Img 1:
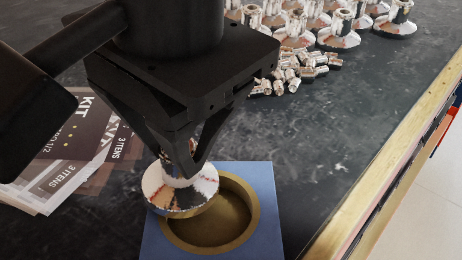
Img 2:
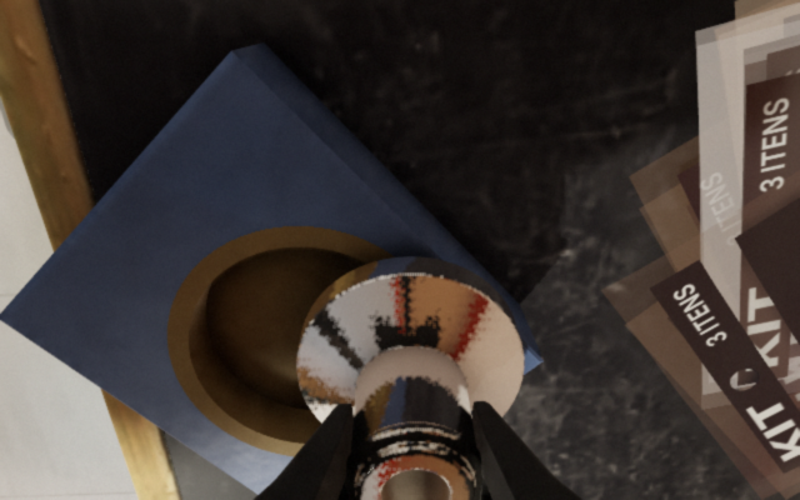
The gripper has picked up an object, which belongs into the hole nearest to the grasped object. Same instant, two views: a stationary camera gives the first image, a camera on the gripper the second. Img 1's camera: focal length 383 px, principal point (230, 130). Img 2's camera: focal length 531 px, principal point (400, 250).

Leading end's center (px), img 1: (181, 186)
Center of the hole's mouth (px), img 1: (209, 207)
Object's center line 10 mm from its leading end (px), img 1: (180, 178)
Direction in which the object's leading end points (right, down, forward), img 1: [-0.04, 0.75, 0.66]
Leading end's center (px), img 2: (409, 353)
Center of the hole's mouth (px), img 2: (308, 354)
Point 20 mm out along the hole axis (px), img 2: (295, 405)
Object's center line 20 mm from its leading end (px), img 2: (411, 408)
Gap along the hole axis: 3 mm
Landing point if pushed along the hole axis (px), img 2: (409, 346)
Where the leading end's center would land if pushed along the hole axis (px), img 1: (181, 189)

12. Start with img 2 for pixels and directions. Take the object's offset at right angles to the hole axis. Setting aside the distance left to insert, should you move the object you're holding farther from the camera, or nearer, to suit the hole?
Farther

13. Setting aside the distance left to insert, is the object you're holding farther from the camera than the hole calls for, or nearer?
Nearer

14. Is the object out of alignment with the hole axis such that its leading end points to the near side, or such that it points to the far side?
Near side

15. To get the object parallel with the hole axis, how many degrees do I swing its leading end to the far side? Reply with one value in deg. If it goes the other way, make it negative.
2
